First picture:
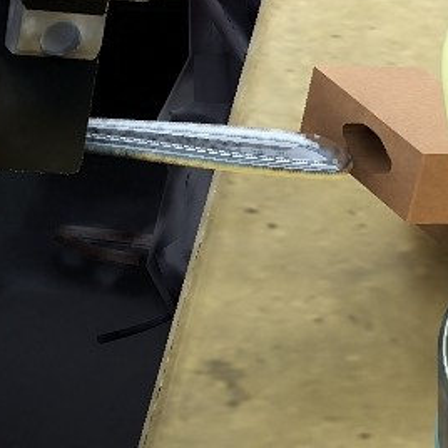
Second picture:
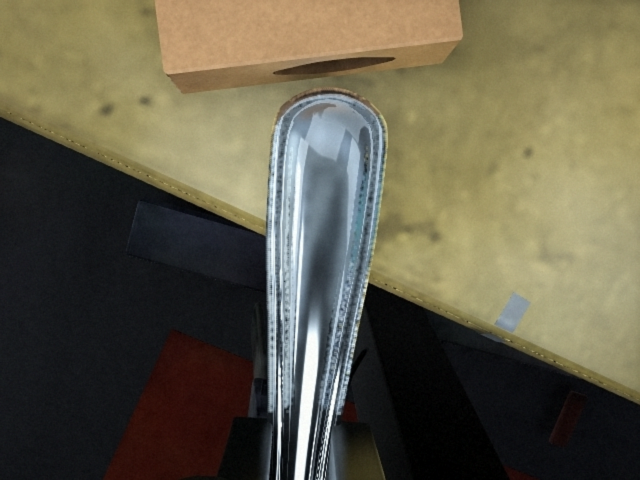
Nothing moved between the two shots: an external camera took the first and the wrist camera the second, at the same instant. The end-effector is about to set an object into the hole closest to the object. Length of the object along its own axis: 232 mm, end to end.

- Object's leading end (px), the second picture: [334, 87]
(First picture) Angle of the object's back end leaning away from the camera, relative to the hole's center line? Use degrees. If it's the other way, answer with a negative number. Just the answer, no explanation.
+12
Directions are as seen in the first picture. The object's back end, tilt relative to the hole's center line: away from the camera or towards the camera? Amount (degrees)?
12 degrees away
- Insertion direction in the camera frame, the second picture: [-0.12, -0.99, 0.00]
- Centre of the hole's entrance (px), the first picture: [366, 147]
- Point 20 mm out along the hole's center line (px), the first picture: [284, 147]
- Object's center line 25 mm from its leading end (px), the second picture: [321, 226]
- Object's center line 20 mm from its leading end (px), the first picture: [260, 150]
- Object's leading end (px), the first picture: [350, 159]
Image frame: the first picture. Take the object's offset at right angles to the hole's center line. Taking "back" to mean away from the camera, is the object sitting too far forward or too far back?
too far back
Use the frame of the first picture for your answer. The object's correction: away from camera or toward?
Toward the camera.
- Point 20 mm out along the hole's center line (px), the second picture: [348, 179]
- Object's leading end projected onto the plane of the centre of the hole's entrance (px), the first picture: [363, 159]
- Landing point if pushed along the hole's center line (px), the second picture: [332, 69]
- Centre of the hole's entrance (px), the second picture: [334, 66]
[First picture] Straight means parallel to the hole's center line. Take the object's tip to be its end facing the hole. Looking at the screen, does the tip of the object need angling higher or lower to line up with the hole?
Higher
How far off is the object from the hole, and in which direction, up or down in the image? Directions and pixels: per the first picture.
2.4 mm down
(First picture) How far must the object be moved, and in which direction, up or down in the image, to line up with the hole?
2.4 mm up
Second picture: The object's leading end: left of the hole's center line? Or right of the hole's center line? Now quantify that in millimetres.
0.4 mm left
